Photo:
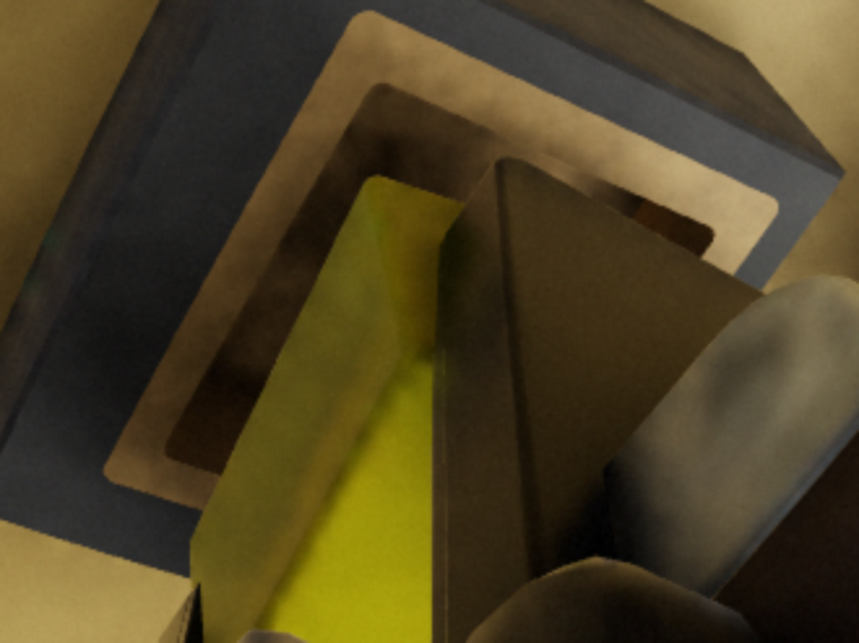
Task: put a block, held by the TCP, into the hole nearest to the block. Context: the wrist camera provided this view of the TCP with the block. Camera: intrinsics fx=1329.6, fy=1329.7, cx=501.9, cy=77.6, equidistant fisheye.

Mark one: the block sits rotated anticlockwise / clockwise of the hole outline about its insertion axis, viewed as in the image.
anticlockwise
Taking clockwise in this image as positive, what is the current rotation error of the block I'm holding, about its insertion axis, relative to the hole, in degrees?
-4.6°
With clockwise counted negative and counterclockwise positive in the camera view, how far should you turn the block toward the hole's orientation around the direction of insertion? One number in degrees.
-4.6°
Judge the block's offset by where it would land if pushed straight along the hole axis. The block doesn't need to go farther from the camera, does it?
No, it doesn't.
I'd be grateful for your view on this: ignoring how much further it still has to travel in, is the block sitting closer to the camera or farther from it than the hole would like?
farther
